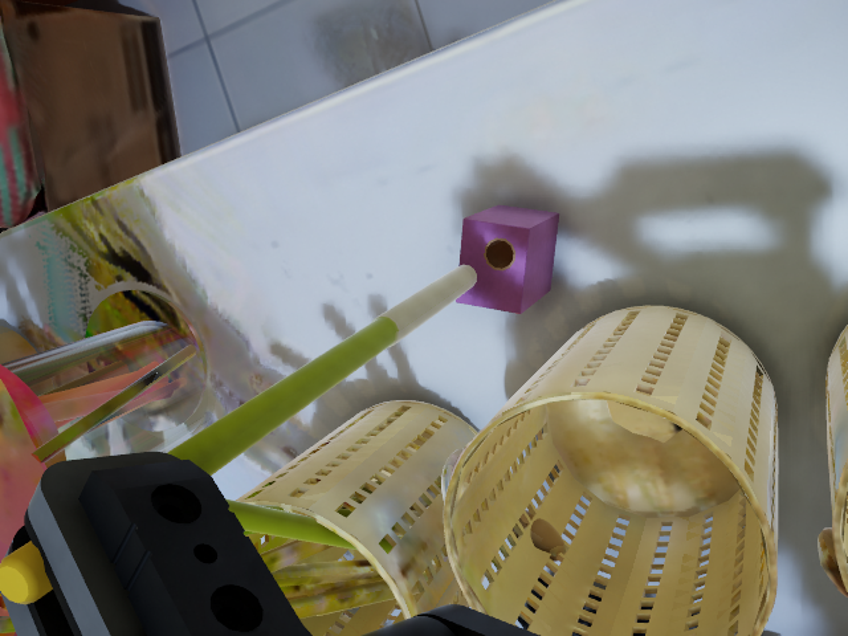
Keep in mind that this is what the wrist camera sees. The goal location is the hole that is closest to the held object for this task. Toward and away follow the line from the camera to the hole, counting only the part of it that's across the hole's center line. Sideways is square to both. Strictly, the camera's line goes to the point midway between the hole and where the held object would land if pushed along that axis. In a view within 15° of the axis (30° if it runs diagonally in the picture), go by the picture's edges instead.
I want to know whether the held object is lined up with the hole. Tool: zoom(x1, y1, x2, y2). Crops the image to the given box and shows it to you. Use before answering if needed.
zoom(410, 200, 550, 340)
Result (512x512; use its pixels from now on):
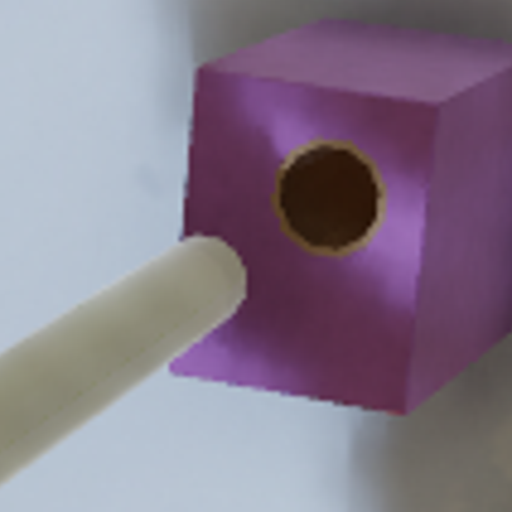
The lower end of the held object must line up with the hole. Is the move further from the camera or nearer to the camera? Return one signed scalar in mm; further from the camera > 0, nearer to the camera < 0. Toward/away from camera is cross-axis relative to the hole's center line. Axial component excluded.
-5
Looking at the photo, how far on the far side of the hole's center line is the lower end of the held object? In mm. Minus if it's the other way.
5
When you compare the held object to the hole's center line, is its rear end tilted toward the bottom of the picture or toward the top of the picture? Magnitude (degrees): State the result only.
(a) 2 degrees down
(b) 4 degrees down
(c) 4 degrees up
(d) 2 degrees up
a
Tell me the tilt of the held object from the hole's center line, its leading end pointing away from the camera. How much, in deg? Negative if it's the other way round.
1
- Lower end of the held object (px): [210, 275]
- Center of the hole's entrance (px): [329, 197]
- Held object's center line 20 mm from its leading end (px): [128, 331]
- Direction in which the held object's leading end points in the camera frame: [0.36, -0.26, 0.90]
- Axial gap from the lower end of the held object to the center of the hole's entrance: 20 mm
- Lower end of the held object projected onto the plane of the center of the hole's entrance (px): [288, 231]
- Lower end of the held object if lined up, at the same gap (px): [252, 239]
